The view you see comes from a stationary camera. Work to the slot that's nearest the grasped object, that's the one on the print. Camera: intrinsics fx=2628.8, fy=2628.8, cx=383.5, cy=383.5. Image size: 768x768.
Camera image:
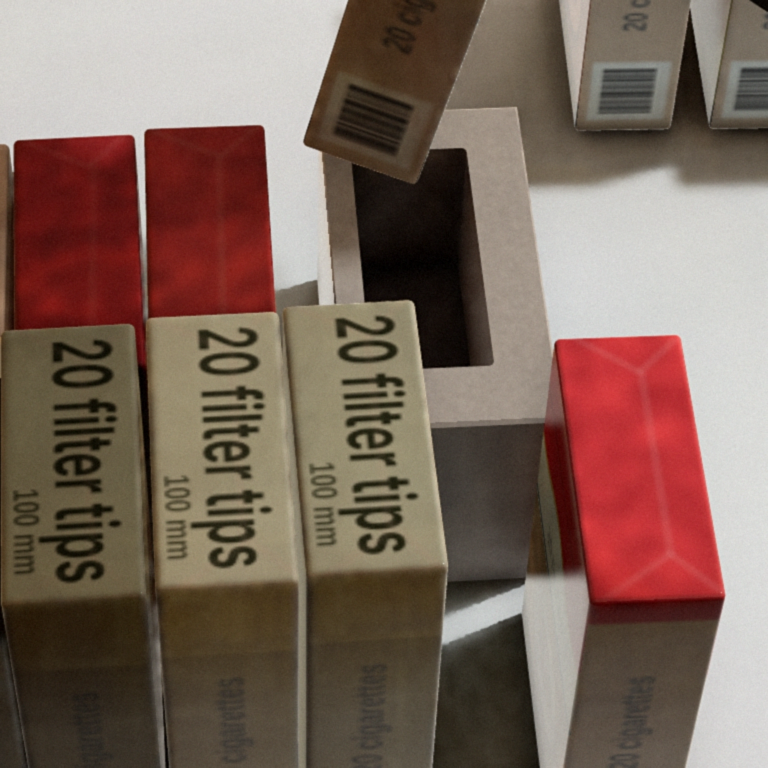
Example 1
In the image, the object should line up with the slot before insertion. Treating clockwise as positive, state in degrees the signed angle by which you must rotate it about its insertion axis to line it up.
-18°

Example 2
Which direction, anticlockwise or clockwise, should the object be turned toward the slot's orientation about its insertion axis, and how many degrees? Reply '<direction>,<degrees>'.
anticlockwise,18

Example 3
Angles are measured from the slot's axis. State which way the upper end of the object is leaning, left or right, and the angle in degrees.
Right, 12 degrees

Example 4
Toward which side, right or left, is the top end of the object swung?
right

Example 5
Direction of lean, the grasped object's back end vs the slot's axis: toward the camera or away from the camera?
toward

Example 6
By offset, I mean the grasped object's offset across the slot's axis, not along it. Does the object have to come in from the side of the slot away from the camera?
Yes

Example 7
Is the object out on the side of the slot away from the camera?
Yes

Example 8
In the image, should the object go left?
No

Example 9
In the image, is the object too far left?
Yes
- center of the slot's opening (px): (420, 255)
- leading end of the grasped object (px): (393, 63)
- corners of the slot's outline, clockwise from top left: (350, 152), (466, 147), (494, 365), (370, 371)
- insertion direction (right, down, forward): [-0.02, 0.61, 0.79]
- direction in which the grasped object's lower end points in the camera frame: [-0.23, 0.56, 0.80]
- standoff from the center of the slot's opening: 33 mm
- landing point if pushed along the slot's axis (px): (389, 180)
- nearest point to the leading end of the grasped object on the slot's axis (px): (426, 139)
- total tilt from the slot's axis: 12 degrees
